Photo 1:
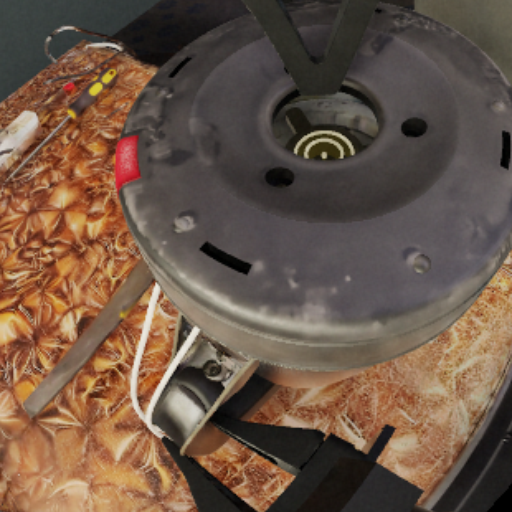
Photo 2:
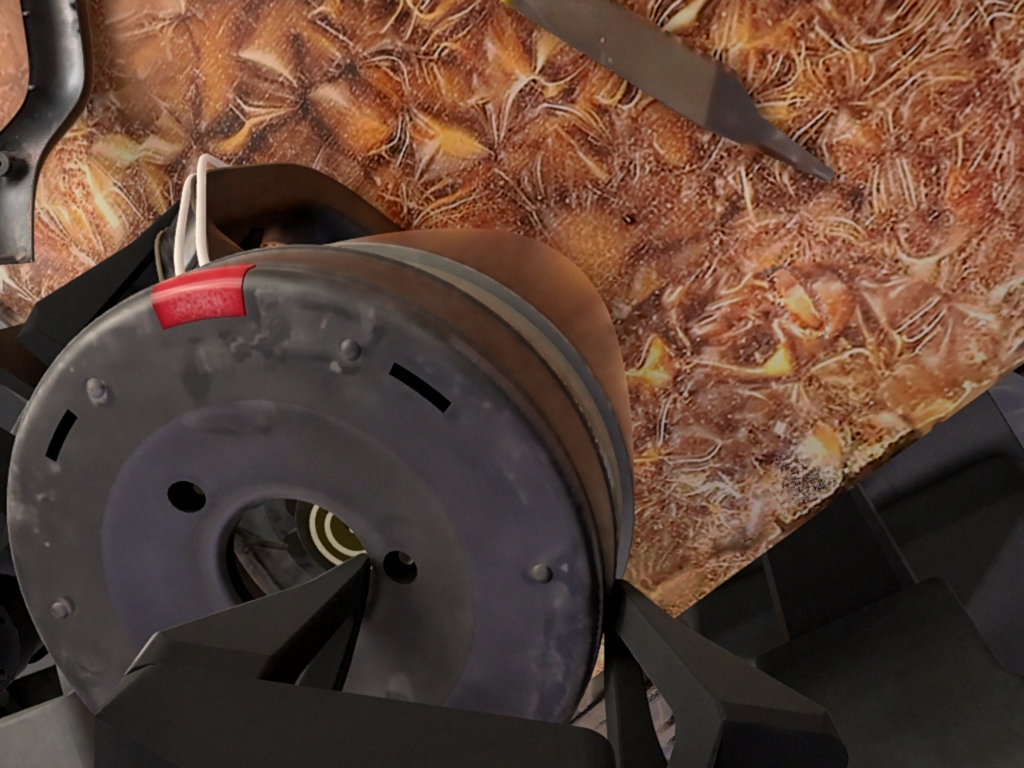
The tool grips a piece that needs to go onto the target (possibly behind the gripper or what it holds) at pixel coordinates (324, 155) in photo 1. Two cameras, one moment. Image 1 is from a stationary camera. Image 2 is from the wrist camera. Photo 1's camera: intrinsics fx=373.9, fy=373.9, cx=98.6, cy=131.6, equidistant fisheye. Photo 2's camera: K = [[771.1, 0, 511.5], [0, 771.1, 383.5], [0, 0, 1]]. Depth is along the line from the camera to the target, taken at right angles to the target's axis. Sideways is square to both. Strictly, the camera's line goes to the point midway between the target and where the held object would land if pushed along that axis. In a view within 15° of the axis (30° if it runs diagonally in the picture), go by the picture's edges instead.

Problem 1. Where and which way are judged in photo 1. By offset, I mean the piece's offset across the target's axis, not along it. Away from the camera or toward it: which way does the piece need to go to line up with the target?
away

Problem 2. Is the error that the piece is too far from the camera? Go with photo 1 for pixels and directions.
No
